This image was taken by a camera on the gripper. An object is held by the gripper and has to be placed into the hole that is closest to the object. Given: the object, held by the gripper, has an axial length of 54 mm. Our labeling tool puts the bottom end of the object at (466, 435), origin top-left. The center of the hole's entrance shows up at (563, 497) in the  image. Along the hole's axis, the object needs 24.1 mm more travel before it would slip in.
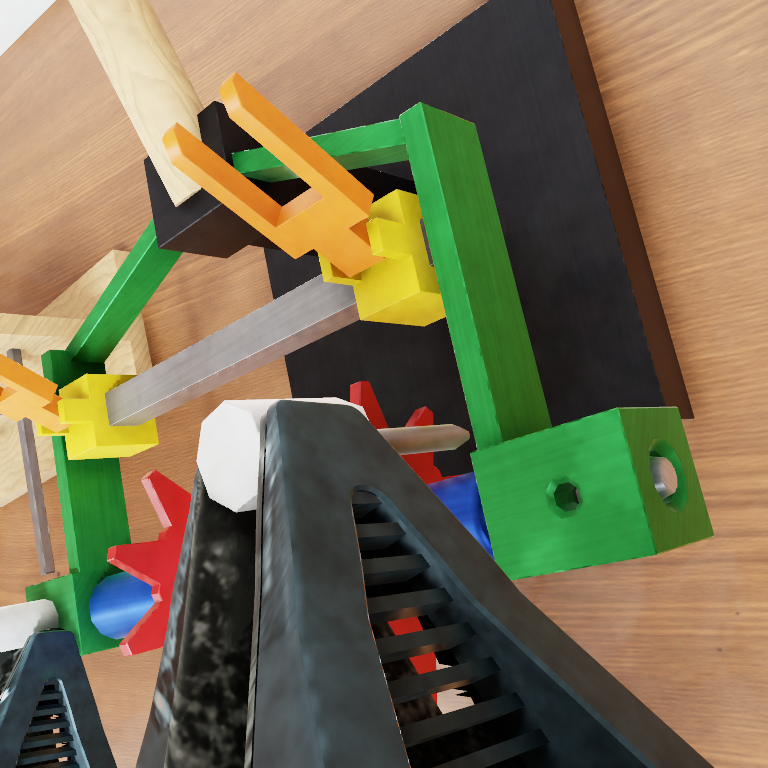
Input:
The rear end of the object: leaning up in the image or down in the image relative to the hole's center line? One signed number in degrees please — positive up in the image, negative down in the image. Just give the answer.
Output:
-1

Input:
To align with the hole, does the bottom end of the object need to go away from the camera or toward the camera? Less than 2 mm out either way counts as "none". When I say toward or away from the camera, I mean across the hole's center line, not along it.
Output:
Toward

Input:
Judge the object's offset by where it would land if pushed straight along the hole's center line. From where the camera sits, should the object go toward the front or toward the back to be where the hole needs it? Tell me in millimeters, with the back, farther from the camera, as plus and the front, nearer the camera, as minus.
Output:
-4.0 mm
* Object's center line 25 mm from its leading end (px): (373, 443)
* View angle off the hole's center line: 31°
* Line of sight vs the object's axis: 36°
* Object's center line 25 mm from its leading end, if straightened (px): (373, 440)
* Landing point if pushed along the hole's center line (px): (537, 431)
